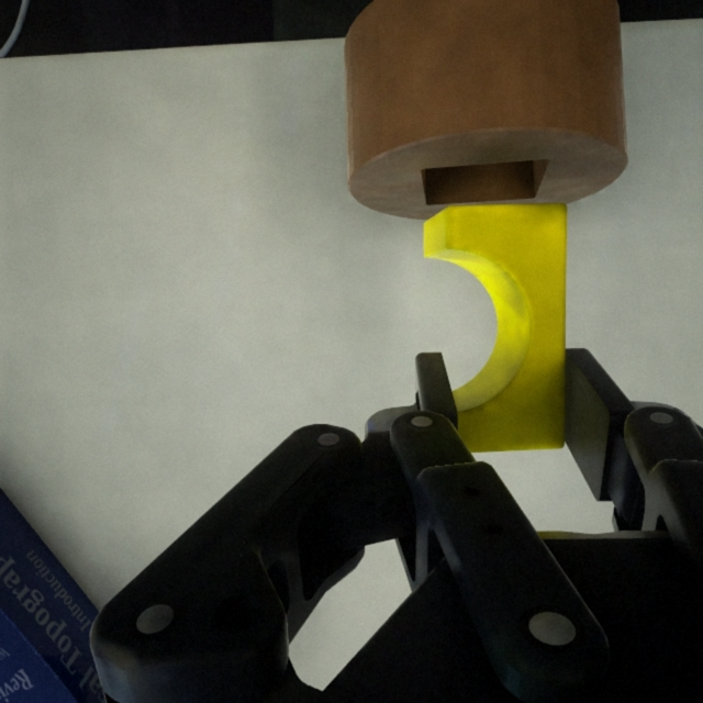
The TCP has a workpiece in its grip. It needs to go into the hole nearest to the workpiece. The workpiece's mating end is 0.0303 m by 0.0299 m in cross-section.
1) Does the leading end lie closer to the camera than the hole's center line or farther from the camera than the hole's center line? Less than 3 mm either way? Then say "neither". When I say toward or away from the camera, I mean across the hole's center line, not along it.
Closer

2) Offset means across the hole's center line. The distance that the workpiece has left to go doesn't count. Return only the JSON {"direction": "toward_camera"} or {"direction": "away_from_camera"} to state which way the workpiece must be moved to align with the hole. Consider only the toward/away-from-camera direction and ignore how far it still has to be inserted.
{"direction": "away_from_camera"}

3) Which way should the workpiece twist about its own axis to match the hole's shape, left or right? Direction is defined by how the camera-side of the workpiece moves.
Left

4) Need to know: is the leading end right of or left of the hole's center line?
Right

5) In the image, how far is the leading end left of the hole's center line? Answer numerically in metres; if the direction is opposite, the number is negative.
-0.0018

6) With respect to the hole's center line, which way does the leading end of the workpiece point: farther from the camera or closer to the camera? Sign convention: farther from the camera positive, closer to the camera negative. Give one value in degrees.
-8

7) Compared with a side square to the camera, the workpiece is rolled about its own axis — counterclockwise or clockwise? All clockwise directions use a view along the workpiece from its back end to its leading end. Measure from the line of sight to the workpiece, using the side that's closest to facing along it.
Clockwise

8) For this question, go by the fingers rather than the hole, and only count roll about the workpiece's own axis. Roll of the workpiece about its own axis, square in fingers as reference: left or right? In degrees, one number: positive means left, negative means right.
-7

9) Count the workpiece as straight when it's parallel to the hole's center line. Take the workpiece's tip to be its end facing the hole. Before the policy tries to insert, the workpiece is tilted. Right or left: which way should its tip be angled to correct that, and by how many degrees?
Left, 2 degrees

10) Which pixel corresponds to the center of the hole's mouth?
(482, 184)

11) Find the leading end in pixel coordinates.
(490, 211)

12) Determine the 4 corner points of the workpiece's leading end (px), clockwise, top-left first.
(422, 220), (446, 204), (569, 202), (525, 218)

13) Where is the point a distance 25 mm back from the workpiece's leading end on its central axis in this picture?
(491, 308)

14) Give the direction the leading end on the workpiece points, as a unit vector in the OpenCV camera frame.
[-0.03, -1.00, -0.08]

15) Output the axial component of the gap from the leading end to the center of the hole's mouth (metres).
0.0114

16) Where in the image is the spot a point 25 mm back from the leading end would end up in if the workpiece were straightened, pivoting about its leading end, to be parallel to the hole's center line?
(493, 307)

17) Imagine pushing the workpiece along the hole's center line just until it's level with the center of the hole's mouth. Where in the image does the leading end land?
(488, 168)
